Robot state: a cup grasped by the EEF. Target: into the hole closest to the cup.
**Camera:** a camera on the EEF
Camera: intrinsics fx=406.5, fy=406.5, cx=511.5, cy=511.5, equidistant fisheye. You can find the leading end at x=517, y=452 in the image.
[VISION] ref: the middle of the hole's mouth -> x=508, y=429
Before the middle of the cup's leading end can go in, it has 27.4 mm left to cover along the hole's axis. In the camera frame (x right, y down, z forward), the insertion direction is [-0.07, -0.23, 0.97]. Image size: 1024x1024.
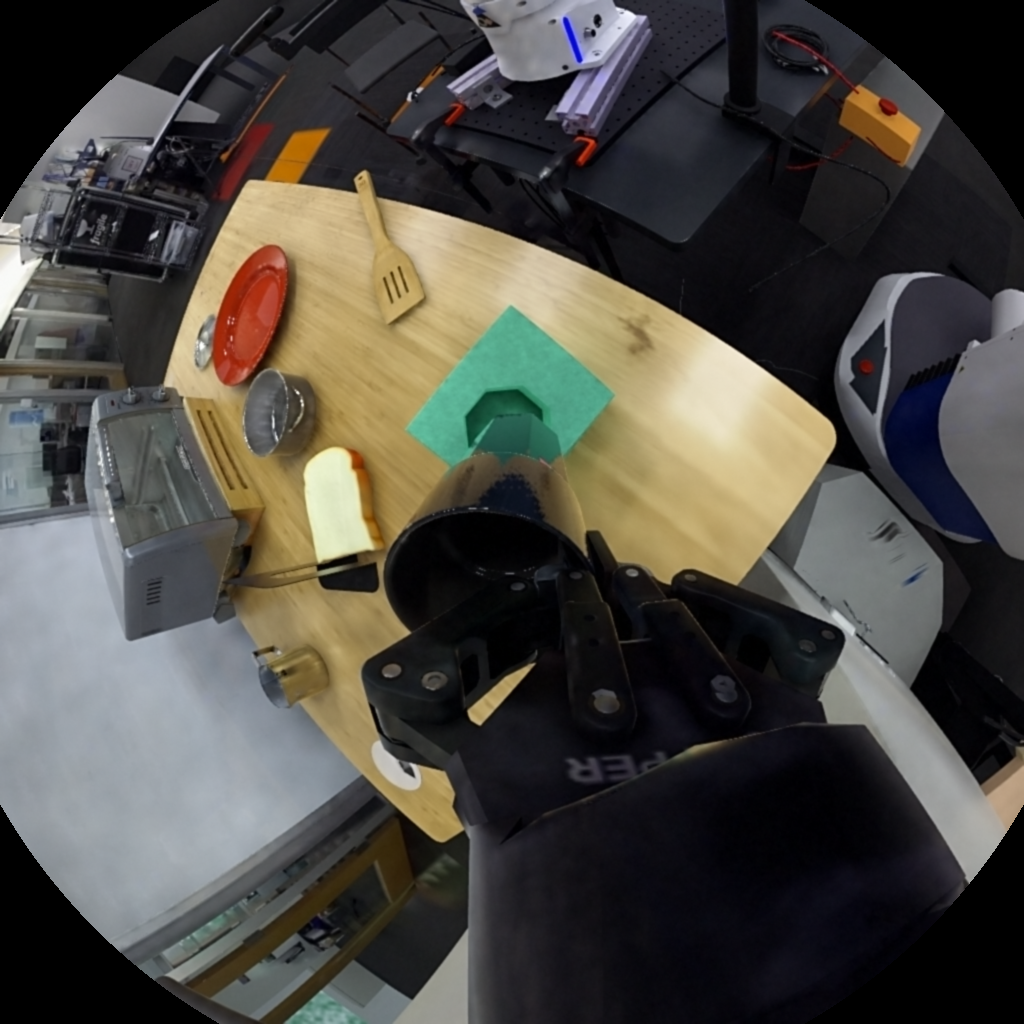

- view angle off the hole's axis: 4°
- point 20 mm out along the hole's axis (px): x=510, y=430
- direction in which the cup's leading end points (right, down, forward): [0.09, -0.52, 0.85]
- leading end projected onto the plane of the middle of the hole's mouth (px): x=514, y=449
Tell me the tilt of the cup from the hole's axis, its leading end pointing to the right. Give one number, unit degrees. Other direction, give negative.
9
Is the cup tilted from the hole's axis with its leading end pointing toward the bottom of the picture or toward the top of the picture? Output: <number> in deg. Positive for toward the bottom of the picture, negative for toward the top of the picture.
-18
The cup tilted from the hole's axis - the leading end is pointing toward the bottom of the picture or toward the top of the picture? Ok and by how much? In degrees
up, 18°
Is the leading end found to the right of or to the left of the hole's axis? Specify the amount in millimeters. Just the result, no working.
right, 4.0 mm
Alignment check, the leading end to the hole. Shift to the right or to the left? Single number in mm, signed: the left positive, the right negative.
4.0
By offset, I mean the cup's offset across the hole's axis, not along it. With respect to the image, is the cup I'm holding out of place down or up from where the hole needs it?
down
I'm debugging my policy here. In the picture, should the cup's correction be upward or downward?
Upward
